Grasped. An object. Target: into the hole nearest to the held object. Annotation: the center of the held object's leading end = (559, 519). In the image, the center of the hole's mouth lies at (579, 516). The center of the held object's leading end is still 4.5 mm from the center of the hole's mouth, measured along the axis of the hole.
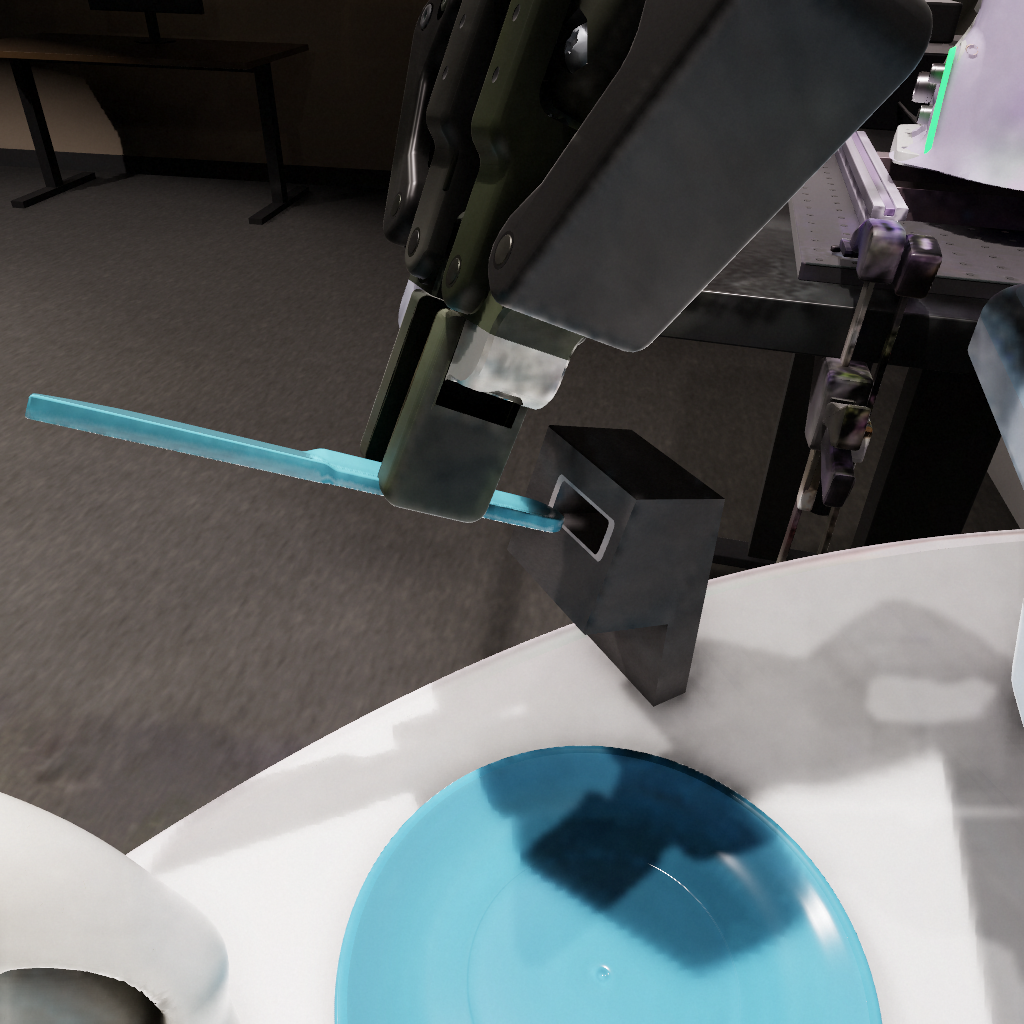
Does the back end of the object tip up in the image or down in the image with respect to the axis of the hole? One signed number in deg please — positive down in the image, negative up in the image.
-12
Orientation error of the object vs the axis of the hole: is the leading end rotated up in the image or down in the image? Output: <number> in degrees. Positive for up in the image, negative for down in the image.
-12
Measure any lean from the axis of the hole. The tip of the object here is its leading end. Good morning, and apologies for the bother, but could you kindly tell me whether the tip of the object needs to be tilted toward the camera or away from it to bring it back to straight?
Away
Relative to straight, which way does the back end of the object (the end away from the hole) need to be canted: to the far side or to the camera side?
Camera side
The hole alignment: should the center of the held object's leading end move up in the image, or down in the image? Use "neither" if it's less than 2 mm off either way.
neither
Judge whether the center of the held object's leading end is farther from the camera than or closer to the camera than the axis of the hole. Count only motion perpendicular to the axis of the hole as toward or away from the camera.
Farther
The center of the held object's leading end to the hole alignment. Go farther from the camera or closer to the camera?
Closer
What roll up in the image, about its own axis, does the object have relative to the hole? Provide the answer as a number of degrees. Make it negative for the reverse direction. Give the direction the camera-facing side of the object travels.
+7
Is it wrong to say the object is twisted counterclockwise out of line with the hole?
No
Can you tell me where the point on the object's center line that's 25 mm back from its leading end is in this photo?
(461, 496)
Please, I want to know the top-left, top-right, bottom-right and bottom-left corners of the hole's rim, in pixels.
(562, 479), (610, 521), (596, 556), (550, 512)
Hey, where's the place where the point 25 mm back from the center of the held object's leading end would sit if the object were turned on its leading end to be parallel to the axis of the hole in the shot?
(463, 521)
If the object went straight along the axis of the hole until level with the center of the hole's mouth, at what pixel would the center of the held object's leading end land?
(574, 519)
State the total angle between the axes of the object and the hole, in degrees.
13
